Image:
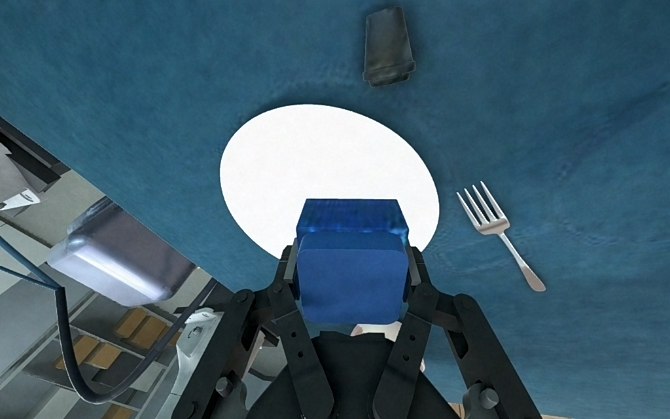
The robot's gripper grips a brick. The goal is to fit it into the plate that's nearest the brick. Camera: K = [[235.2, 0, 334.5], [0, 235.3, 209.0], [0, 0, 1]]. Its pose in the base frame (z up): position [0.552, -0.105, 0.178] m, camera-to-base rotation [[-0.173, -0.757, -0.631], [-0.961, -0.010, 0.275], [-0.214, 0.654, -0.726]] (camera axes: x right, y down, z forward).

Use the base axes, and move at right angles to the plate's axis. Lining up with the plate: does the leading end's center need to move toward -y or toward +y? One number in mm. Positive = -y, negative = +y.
-36.3

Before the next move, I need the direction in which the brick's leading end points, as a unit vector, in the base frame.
[-0.19, 0.20, -0.96]

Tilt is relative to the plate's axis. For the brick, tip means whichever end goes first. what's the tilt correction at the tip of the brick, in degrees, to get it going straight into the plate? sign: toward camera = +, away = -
+15°

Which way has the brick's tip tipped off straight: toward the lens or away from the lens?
Away from the lens, by 15°.

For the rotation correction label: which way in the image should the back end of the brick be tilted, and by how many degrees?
Left, 6°

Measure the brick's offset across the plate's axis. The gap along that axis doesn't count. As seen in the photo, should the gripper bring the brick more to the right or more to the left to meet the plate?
It should bring it more to the left.

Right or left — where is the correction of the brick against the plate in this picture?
Left

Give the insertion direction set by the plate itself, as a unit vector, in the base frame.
[0.00, 0.00, -1.00]

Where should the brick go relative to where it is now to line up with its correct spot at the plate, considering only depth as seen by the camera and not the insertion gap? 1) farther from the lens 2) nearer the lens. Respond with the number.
1

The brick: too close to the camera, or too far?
Too close

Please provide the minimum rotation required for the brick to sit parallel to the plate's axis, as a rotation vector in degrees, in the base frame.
[-12, -11, 0]

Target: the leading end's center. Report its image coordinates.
[350, 236]

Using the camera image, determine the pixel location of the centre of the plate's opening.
[321, 216]

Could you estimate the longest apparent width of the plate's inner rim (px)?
217

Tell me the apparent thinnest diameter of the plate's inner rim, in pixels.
157

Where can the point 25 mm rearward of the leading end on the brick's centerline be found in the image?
[350, 257]

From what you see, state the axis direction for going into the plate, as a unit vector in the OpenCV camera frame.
[0.21, -0.65, 0.73]

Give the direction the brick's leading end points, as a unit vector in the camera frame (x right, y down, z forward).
[0.05, -0.48, 0.87]

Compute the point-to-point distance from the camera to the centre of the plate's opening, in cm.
22.9 cm

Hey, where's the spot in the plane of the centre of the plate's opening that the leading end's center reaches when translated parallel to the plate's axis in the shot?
[357, 205]
